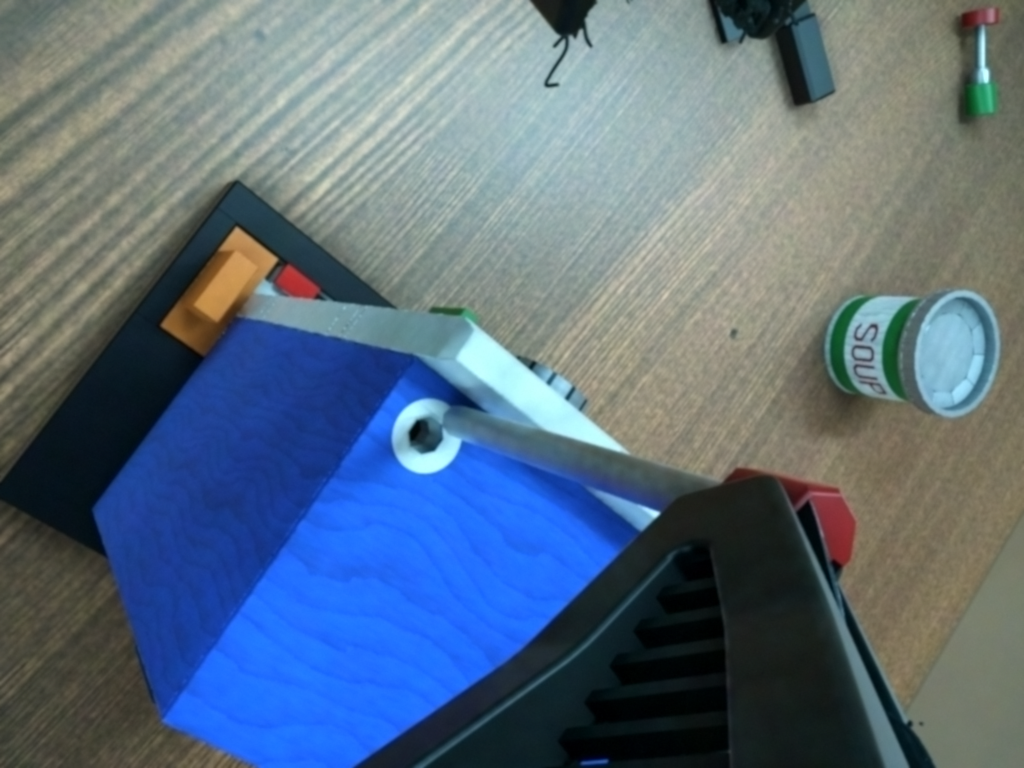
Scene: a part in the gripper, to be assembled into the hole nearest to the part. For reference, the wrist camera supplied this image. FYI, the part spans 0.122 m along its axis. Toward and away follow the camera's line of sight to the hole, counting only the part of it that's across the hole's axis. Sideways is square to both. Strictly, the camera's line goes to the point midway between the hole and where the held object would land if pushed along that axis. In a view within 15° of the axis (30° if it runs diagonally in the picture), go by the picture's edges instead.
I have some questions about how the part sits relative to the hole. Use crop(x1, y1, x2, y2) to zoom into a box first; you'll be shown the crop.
crop(380, 330, 530, 480)
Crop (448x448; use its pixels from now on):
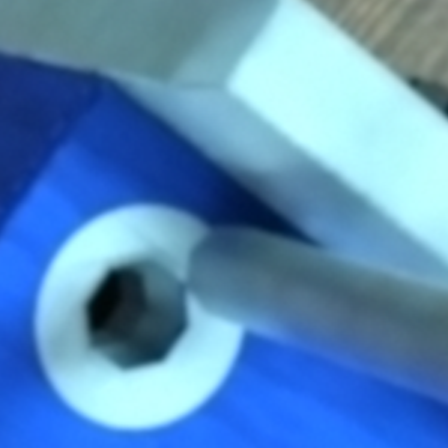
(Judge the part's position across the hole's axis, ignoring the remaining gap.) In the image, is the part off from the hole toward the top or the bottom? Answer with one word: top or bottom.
top
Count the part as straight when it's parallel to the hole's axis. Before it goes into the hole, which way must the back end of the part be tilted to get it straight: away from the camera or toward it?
The back end must be tilted 2° away from the camera.
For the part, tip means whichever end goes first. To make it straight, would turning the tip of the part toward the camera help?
Yes
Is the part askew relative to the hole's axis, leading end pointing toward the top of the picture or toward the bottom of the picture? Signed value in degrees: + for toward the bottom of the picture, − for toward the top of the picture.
0
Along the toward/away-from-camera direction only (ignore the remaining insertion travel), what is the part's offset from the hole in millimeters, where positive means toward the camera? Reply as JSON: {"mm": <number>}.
{"mm": -2.6}
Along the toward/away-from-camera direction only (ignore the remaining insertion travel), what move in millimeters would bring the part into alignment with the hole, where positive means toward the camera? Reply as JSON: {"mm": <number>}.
{"mm": 2.6}
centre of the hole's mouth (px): [142, 316]
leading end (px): [204, 263]
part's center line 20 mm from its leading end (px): [307, 297]
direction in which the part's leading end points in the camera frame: [-0.44, -0.09, 0.89]
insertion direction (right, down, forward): [-0.47, -0.11, 0.88]
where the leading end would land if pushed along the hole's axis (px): [195, 260]
